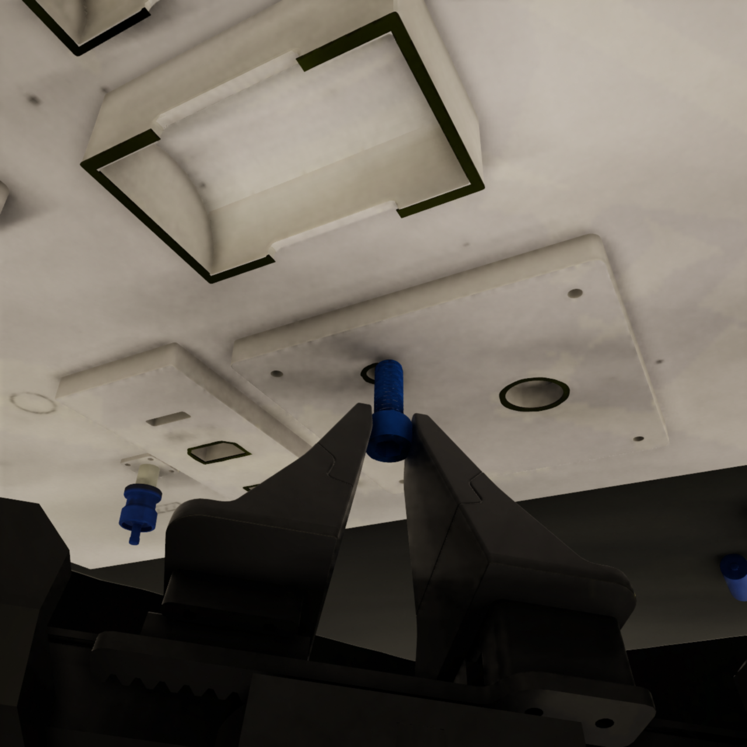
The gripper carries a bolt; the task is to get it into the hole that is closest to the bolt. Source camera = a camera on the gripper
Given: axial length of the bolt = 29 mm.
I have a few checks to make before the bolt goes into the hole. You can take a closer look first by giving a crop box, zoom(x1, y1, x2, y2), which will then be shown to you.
zoom(300, 320, 470, 490)
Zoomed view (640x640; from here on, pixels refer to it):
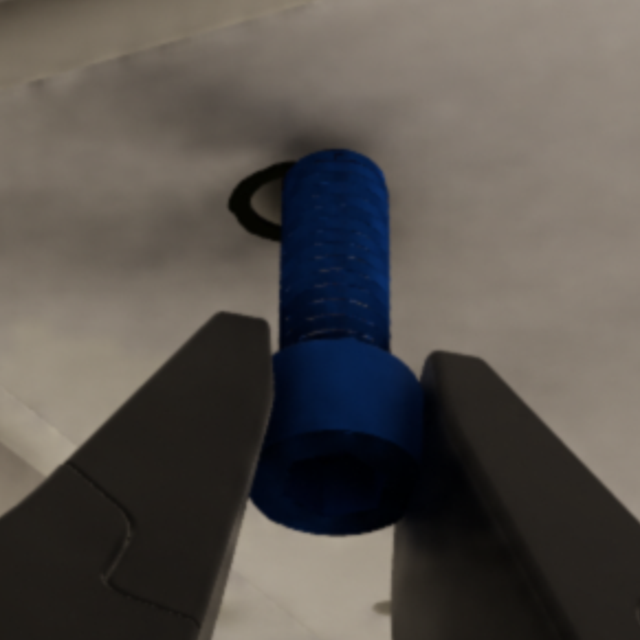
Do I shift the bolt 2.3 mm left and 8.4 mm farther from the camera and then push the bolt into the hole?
No. Swing the bolt's rear end 11° farther from the camera, pivoting on its leading end. Then make that move, and guide it straight in.
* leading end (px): [335, 185]
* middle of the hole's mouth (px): [305, 204]
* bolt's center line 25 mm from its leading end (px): [334, 443]
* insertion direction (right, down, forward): [0.02, -0.85, 0.53]
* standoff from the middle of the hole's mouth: 3.5 mm
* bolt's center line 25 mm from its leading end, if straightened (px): [331, 478]
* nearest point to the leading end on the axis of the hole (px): [305, 241]
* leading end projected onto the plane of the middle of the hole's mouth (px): [335, 147]
